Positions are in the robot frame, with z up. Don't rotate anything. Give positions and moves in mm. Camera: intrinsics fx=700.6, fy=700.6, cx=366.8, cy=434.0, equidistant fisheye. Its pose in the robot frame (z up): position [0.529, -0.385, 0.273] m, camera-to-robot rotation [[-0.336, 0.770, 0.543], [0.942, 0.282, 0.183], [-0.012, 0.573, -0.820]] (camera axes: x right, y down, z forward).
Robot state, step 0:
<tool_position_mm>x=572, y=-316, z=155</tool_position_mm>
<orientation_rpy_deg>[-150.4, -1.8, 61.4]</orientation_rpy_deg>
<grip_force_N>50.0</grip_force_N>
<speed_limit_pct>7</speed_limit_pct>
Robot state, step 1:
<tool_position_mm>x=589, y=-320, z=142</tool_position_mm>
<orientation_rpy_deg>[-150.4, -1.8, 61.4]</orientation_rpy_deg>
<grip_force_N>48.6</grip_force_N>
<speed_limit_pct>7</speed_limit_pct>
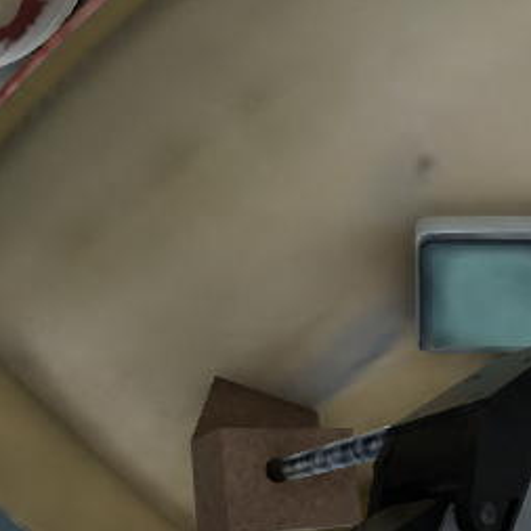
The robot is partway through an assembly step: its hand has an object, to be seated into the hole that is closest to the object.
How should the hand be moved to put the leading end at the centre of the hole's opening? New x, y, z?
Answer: x=593, y=-324, z=140
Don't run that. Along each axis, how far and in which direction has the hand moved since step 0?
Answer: x=17, y=-4, z=-13
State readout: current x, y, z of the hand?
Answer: x=589, y=-320, z=142
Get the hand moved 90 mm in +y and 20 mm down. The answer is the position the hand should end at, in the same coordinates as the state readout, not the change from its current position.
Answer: x=589, y=-230, z=122
